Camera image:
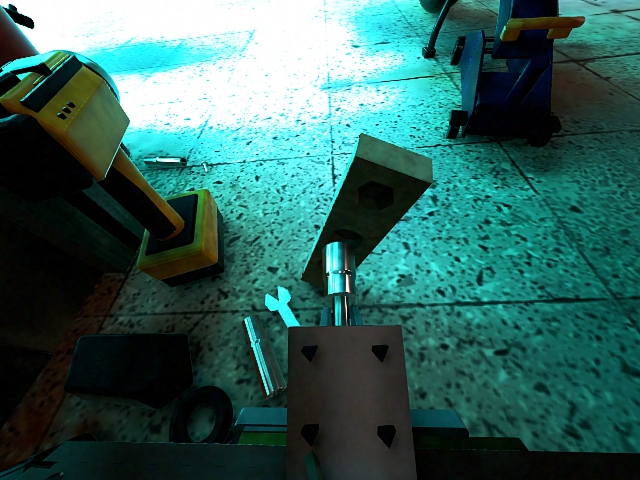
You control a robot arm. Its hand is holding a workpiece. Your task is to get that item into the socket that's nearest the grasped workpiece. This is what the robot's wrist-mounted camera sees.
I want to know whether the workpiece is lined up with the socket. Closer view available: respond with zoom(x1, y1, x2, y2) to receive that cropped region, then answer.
zoom(260, 190, 410, 340)
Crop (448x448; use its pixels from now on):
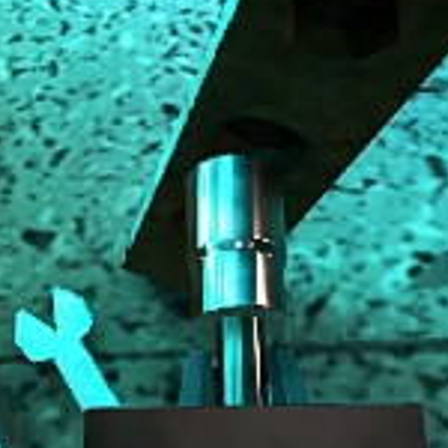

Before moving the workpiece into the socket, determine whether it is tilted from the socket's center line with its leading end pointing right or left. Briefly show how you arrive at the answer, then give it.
Leading end at (233, 180)
50 mm back along its center line: (242, 356)
If it were straight, that would be at (192, 352)
The difference has a component of 49.1 px right
At about 4.2 px/mm, that's 49.1 / 4.2 = 11.7 mm
Its rear end leans asin(11.7 / 50) = 14° that way, so its leading end points left
=> Left
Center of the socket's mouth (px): (259, 148)
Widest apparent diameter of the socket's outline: 101 px
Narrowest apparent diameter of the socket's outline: 57 px
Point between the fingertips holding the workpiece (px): (242, 390)
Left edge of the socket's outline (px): (210, 137)
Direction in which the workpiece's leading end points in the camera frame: [0.00, -0.82, 0.58]
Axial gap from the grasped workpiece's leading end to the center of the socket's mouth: 10.8 mm
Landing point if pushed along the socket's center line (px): (240, 148)
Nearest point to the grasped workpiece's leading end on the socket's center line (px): (252, 180)
